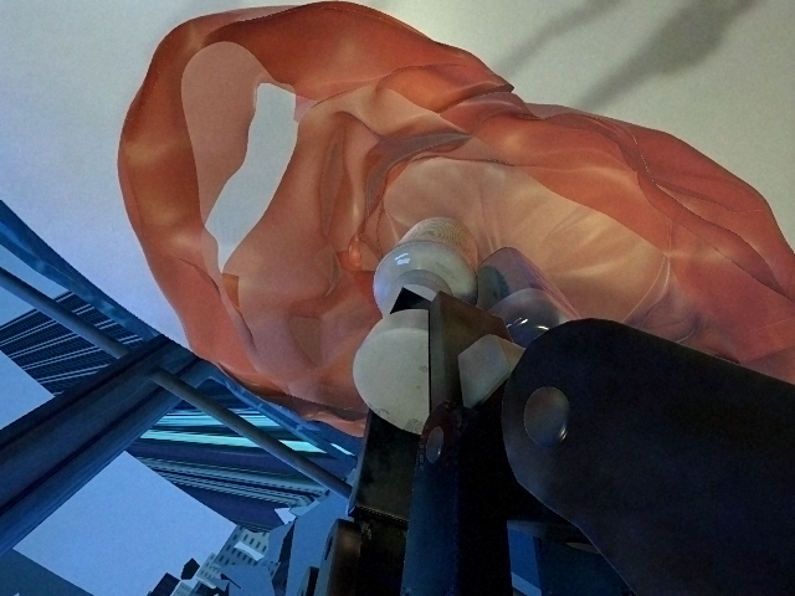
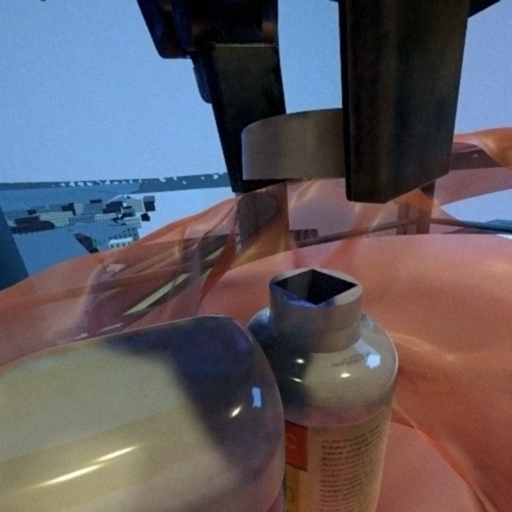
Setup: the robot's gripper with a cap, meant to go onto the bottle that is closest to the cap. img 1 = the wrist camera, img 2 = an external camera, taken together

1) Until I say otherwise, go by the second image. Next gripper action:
Swing the cap's tail end 2.2° left, pivoting on its leading end. Move the cap 11 mm away from the camera. Then slide it straight on.
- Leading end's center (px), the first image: (422, 363)
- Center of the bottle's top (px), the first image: (414, 315)
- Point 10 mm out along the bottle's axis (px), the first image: (409, 327)
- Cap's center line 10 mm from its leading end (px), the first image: (415, 385)
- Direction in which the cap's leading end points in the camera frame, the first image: [0.28, -0.42, 0.86]
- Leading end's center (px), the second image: (318, 177)
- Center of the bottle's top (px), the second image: (313, 284)
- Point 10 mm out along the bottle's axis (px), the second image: (314, 256)
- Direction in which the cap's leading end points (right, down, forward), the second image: [0.02, 0.95, 0.30]
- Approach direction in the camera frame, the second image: [0.06, 0.95, 0.31]
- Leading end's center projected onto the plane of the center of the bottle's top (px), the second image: (316, 298)
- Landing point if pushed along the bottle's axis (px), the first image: (436, 309)

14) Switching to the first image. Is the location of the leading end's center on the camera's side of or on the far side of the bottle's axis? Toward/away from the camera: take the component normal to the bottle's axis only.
Camera's side

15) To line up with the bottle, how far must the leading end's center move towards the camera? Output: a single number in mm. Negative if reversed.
-6
